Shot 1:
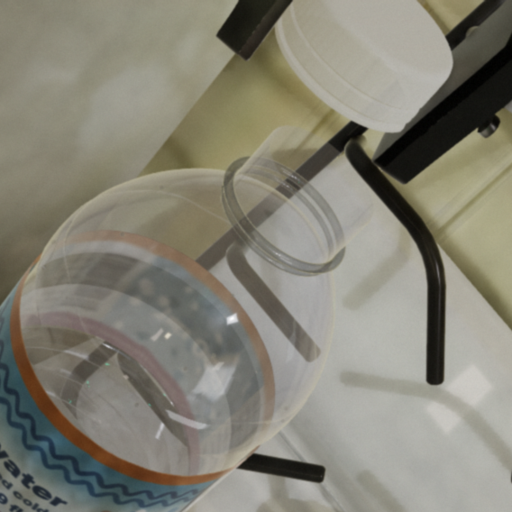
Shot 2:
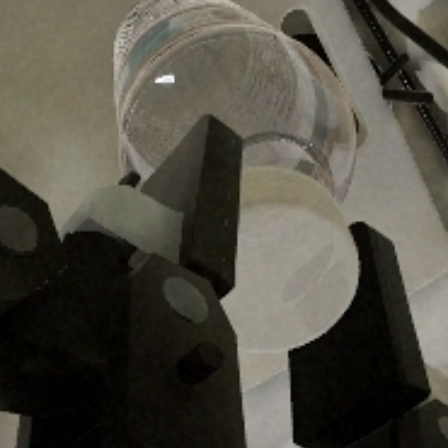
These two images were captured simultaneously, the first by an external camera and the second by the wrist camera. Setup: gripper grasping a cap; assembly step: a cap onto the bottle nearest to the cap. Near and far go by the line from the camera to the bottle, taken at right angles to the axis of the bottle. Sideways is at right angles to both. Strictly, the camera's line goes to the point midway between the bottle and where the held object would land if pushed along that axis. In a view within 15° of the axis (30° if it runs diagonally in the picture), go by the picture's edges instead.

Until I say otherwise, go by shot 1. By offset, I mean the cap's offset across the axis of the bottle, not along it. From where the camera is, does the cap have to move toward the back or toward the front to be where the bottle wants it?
back

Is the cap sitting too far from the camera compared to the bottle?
No

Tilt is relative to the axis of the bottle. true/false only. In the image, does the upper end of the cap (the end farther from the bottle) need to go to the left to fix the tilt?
false

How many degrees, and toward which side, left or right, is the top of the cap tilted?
3.0 degrees, left

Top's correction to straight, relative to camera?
5.6° away from the camera.
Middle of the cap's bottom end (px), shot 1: (348, 68)
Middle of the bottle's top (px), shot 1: (289, 210)
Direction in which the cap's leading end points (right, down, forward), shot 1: [-0.61, 0.56, 0.56]
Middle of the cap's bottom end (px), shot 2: (260, 245)
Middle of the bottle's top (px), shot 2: (270, 197)
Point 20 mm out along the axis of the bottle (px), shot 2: (295, 237)
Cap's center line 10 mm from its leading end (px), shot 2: (268, 275)
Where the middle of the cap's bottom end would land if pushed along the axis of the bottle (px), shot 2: (228, 180)
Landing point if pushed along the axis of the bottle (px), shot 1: (245, 183)
